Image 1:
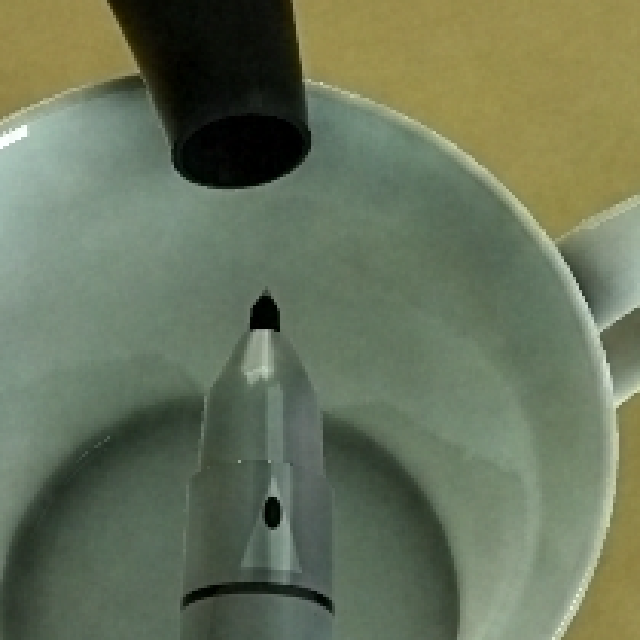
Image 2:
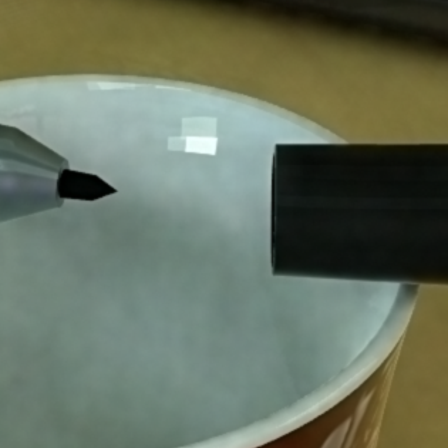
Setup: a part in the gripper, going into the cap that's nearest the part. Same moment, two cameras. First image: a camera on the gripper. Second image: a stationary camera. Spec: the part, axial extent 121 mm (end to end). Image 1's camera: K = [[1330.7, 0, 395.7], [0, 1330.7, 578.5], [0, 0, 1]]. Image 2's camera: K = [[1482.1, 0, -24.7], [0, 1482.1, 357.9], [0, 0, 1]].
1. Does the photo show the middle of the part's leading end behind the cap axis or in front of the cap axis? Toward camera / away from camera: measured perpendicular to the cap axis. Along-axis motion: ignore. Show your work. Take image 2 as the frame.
Image 2: leading end at (118, 191), cap at (273, 210)
Image 1: leading end at (266, 286), cap at (242, 150)
Let g be the gap along the axis, d the offset away from image 2's camera, and s the offset downward in image 2
s ≈ -2.3 mm
In image 2 it looks 18.6 mm out along the axis: 1.0 g + 0.02 d = 18.6
In image 1 it looks 0.1 mm across the axis (right is positive): -0.89 d + 0.46 s = 0.1
Solving: g = 18.6 mm, d = -1.3 mm
Answer: in front
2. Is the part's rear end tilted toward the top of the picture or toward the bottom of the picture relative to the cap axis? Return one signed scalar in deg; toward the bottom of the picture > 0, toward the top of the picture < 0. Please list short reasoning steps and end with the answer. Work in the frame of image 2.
Leading end at (118, 191)
10 mm back along its center line: (39, 179)
If it were straight, that would be at (36, 191)
The difference has a component of 11.7 px toward the top of the picture
At about 8.17 px/mm, that's 11.7 / 8.17 = 1.4 mm
Its rear end leans asin(1.4 / 10) = 8° that way, so its leading end points toward the bottom of the picture
Answer: -8
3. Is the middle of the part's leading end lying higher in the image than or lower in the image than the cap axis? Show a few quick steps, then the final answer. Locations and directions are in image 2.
Leading end at (118, 191), cap at (273, 210)
Gap along the axis ≈ 18.7 mm
Pushed straight in, it lands at (274, 191)
Its miss has a component of 19.5 px toward the top of the picture
Scale that way ≈ 8.38 px/mm
Offset = 19.5 / 8.38 = 2.3 mm
Answer: higher
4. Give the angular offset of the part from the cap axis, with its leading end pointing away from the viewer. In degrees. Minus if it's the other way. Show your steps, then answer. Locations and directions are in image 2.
If it were straight, the part would be seen about 95° from end-on
It's seen about 101° from end-on
Its rear end leans 101 - 95 = 6° away from the viewer, so its leading end points toward the viewer
Answer: -6
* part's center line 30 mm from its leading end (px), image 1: (259, 545)
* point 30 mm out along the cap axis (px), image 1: (282, 392)
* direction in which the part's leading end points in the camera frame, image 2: [0.95, 0.17, -0.27]
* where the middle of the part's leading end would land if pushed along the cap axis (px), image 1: (241, 136)
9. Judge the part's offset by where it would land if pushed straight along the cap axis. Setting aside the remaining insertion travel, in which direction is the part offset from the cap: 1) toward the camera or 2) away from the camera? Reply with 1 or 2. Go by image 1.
1
